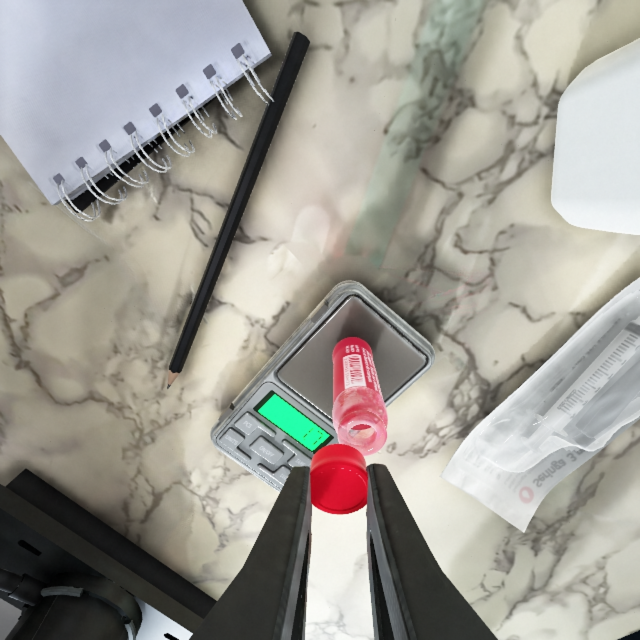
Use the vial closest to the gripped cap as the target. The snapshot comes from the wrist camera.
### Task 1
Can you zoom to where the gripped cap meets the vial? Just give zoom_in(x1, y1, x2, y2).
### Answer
zoom_in(240, 370, 430, 560)
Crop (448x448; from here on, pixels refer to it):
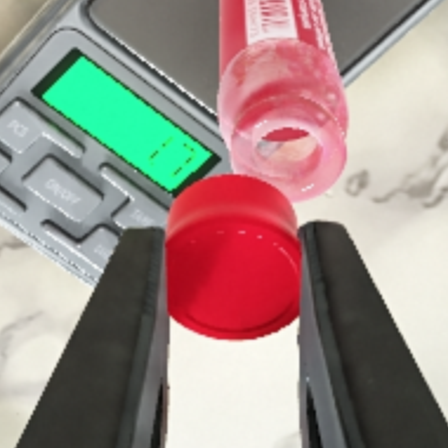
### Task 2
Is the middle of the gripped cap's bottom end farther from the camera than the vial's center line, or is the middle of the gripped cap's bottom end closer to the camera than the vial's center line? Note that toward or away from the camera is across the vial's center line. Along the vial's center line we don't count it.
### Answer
Farther
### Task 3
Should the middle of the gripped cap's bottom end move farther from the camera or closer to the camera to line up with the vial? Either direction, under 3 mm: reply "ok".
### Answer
ok
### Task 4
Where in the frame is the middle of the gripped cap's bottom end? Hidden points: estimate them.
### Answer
(232, 225)
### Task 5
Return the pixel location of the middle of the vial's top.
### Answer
(288, 159)
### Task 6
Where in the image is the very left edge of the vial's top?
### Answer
(229, 162)
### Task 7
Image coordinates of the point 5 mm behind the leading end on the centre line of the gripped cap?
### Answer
(232, 256)
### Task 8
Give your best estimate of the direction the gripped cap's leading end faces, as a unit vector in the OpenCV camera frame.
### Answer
[0.04, -0.35, 0.94]
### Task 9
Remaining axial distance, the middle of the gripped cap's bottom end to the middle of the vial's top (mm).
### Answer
9.9 mm
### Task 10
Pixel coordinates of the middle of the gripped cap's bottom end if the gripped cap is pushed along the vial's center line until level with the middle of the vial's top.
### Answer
(230, 171)
